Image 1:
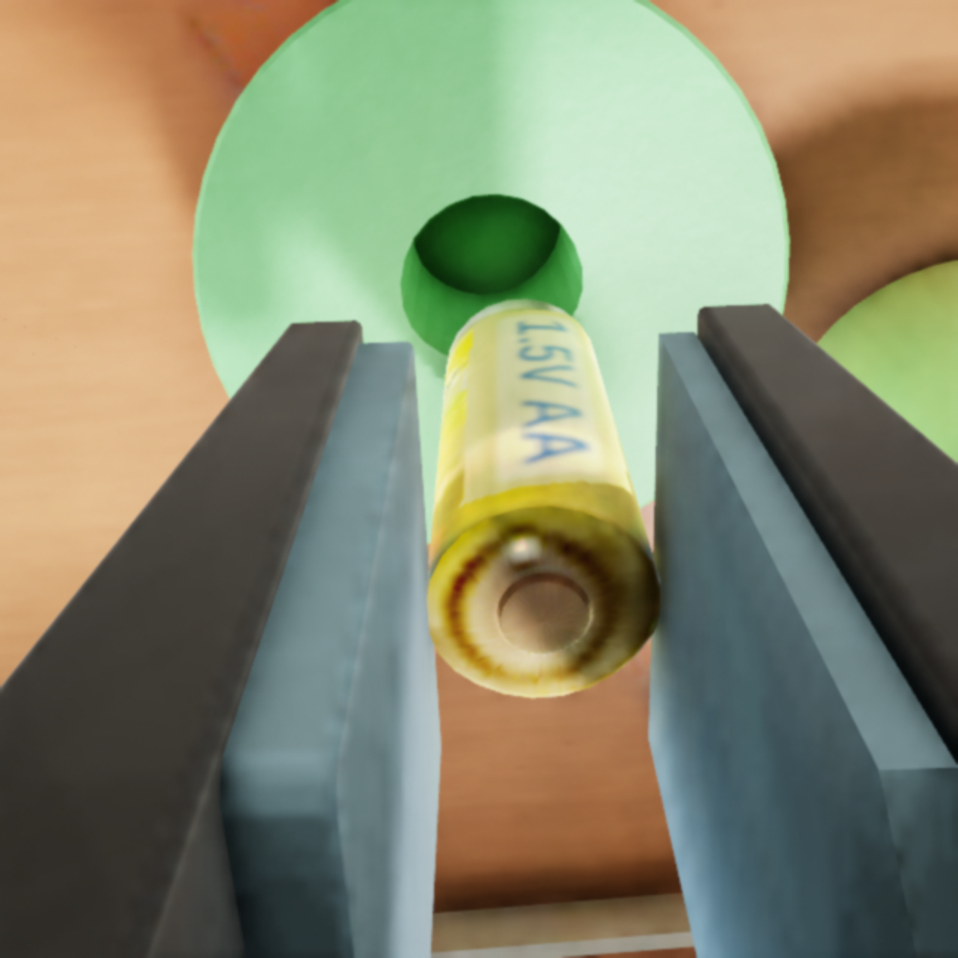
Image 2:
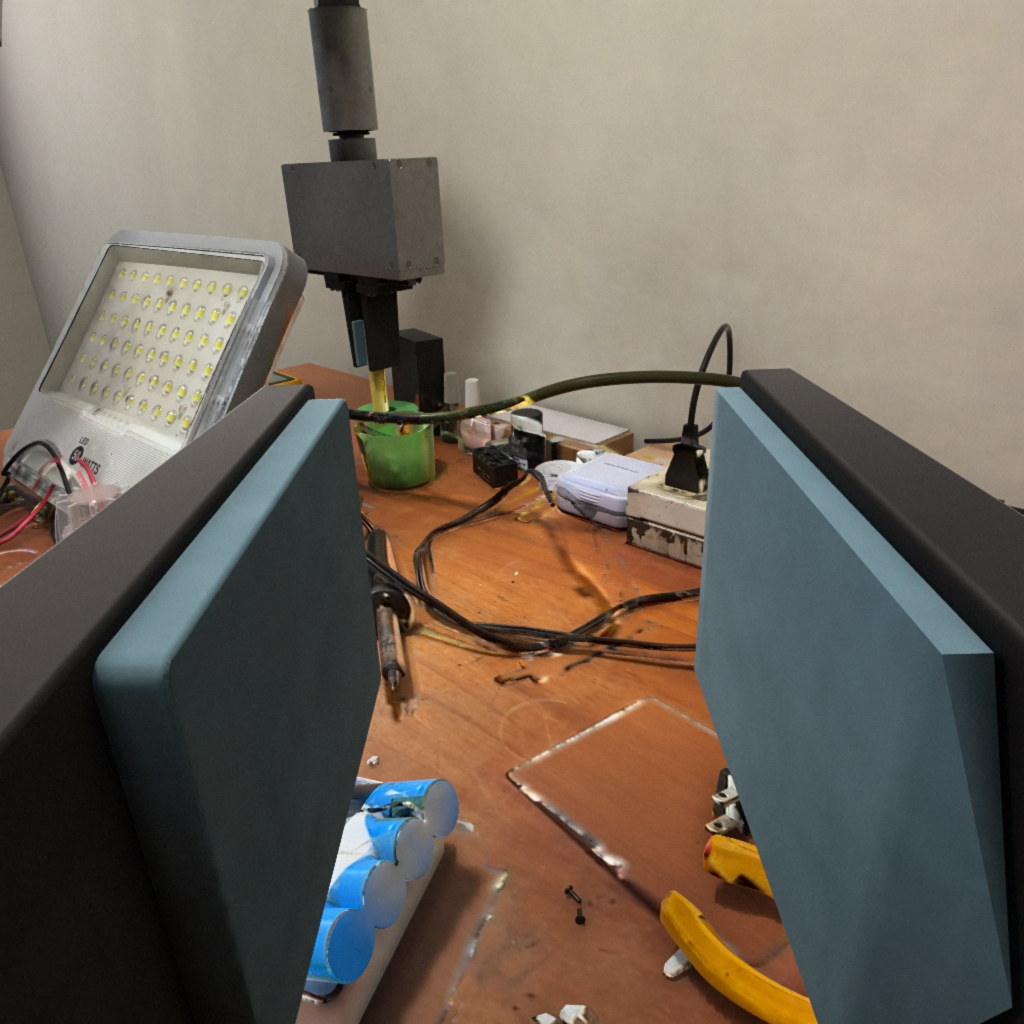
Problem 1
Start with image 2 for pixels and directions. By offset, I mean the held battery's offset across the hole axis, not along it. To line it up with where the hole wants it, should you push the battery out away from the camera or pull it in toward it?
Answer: Push out
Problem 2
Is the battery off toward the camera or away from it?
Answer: toward
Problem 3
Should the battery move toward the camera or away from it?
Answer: away
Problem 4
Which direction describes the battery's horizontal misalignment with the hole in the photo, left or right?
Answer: Left
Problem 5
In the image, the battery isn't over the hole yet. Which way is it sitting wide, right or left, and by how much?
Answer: Left, 5.1 mm
